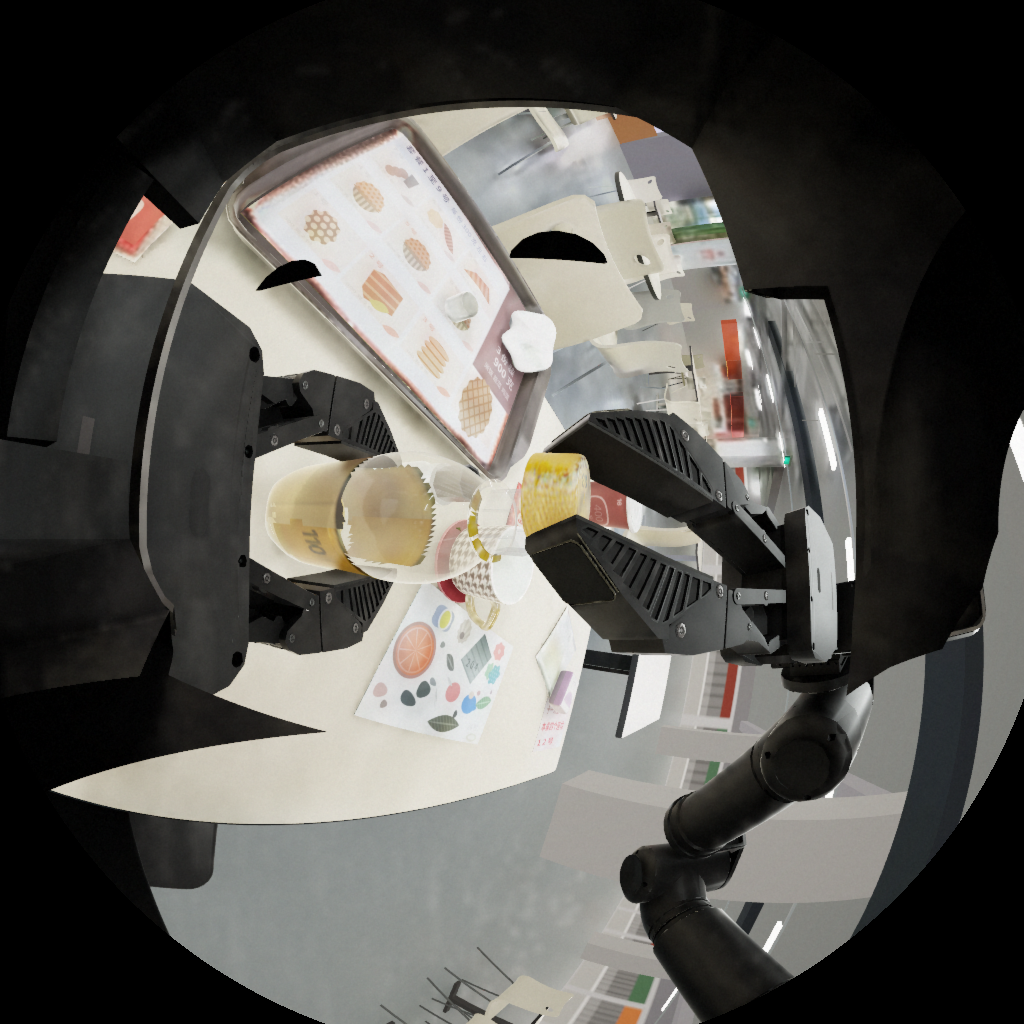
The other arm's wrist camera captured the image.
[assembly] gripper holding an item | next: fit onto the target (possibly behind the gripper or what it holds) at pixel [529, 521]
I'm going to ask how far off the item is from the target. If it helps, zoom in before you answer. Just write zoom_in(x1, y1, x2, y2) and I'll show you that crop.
zoom_in(410, 370, 640, 600)
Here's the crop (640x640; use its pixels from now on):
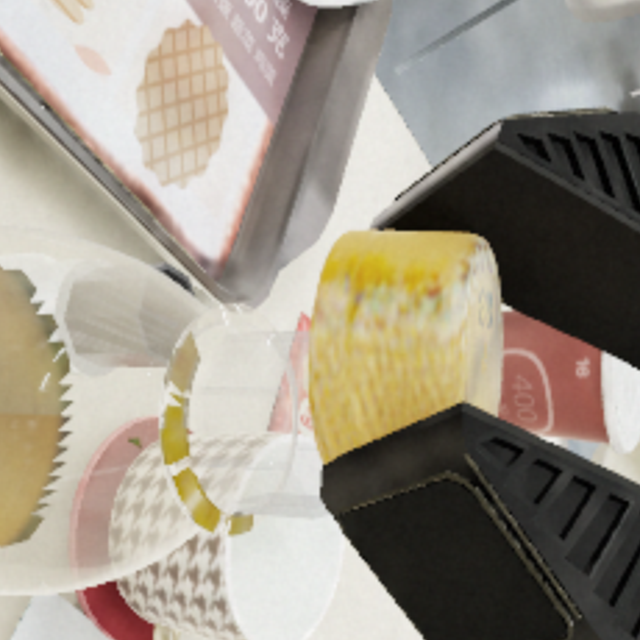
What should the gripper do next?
Swing the item's rear end 12° towards the camera, pivoting on its leading end. Shift the item 8.2 mm down in the image and 6.1 mm away from the camera. Then guide it straight on.
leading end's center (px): (348, 356)
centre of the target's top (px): (333, 422)
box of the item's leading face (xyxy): [306, 229, 381, 483]
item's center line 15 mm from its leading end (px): (470, 361)
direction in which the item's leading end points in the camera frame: [-0.94, -0.05, 0.35]
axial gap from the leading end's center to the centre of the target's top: 5.5 mm
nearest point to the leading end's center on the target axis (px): (371, 424)
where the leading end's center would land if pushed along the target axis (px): (309, 356)
